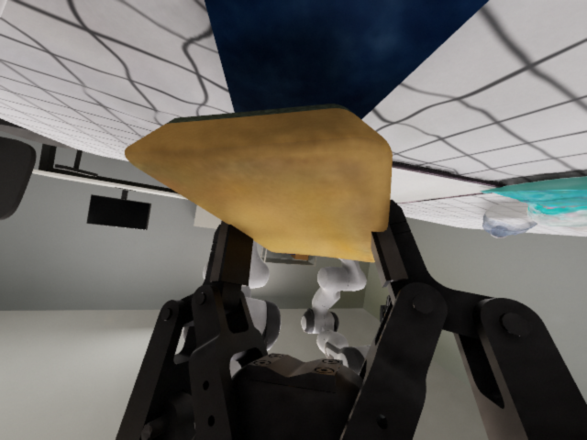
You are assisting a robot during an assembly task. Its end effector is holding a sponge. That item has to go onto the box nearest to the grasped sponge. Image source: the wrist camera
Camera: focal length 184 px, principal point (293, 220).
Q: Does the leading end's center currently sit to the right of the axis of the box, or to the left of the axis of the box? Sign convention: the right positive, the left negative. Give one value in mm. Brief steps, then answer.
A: Leading end at (294, 186), box at (290, 126)
Gap along the axis ≈ 26.5 mm
Pushed straight on, it lands at (301, 140)
Its miss has a component of 13.2 px to the right
Scale that way ≈ 1.89 px/mm
Offset = 13.2 / 1.89 = 7.0 mm
Final answer: +7.0
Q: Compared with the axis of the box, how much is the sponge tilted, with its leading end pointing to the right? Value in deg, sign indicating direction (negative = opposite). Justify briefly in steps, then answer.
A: Leading end at (294, 186)
30 mm back along its center line: (284, 236)
If it were straight, that would be at (286, 238)
The difference has a component of 3.0 px to the left
At about 1.86 px/mm, that's 3.0 / 1.86 = 1.6 mm
Its rear end leans asin(1.6 / 30) = 3° that way, so its leading end points to the right
Final answer: +3
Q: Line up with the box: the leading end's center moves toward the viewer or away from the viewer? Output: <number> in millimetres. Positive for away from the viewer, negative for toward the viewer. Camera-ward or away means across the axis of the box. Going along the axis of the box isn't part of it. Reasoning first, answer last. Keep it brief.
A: Leading end at (294, 186), box at (290, 126)
Gap along the axis ≈ 26.5 mm
Pushed straight on, it lands at (301, 140)
Its miss has a component of 12.4 px away from the viewer
Scale that way ≈ 0.89 px/mm
Offset = 12.4 / 0.89 = 13.9 mm
Final answer: -13.9
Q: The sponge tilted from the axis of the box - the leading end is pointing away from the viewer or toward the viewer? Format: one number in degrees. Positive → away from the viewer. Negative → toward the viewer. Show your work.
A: If it were straight, the sponge would be seen about 79° from end-on
It's seen about 58° from end-on
Its rear end leans 79 - 58 = 21° toward the viewer, so its leading end points away from the viewer
Final answer: +21
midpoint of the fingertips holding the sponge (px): (297, 210)
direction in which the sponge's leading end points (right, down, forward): [0.17, -0.91, 0.38]
